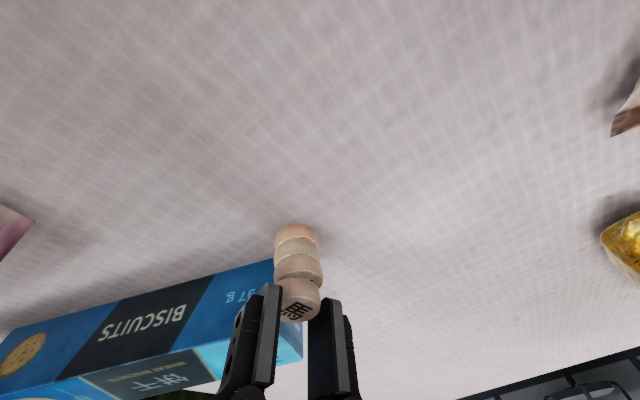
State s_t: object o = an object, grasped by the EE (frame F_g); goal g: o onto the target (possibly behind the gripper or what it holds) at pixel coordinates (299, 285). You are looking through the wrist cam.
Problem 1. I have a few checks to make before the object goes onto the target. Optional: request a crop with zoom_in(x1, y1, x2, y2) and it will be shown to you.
zoom_in(260, 230, 370, 340)
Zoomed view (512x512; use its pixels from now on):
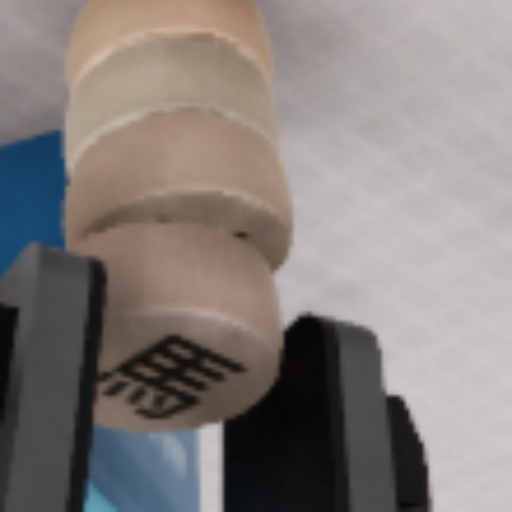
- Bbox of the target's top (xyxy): [67, 190, 293, 316]

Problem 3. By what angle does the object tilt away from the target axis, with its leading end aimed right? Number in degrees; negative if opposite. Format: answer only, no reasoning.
3

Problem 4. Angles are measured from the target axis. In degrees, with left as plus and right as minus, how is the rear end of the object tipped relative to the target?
+3°

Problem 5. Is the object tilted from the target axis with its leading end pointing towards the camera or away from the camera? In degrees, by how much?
2 degrees away

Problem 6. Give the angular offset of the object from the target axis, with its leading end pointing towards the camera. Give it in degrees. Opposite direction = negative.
-2
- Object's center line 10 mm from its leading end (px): [159, 373]
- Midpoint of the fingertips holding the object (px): [168, 390]
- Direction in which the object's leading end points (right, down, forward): [-0.06, -0.63, 0.78]

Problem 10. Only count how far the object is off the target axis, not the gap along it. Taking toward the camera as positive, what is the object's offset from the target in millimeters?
-1 mm

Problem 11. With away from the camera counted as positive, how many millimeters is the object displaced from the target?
1 mm
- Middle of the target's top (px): [181, 257]
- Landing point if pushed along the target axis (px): [160, 265]
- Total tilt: 4 degrees
